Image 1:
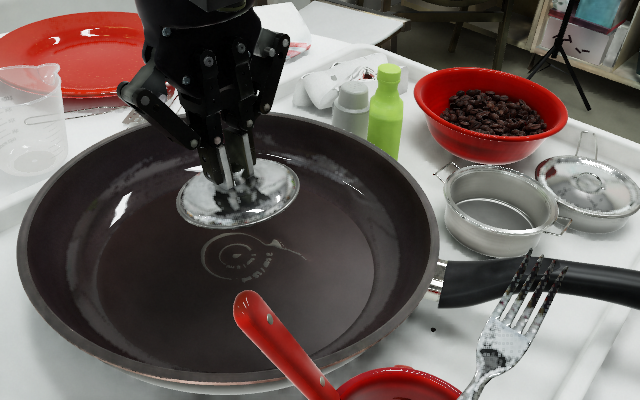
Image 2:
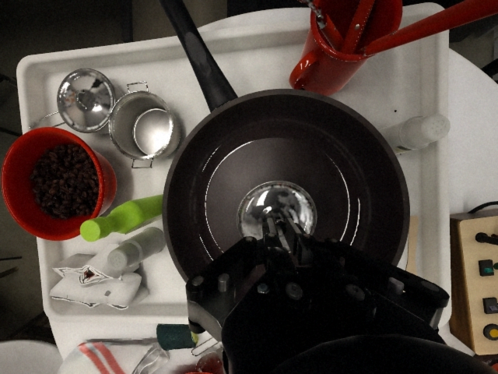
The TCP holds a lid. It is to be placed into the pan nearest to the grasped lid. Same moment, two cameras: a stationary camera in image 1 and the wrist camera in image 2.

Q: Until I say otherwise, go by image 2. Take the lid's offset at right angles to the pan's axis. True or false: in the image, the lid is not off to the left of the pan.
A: False
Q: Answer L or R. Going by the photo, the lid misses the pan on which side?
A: L
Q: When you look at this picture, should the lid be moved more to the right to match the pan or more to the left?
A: right
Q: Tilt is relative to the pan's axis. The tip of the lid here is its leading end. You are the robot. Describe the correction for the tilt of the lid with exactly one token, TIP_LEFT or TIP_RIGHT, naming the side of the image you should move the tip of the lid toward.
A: TIP_RIGHT
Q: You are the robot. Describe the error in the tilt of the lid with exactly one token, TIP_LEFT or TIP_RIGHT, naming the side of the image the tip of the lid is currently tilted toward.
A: TIP_LEFT
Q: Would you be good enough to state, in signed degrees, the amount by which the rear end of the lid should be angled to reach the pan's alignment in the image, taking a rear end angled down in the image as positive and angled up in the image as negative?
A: -9°
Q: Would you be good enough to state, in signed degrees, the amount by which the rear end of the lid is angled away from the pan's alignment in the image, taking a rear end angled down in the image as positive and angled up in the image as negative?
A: +9°
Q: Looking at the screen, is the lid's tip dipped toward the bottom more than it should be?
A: No
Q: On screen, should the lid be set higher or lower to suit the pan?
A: higher
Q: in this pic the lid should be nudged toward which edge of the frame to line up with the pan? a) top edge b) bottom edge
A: a
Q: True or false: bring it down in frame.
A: False
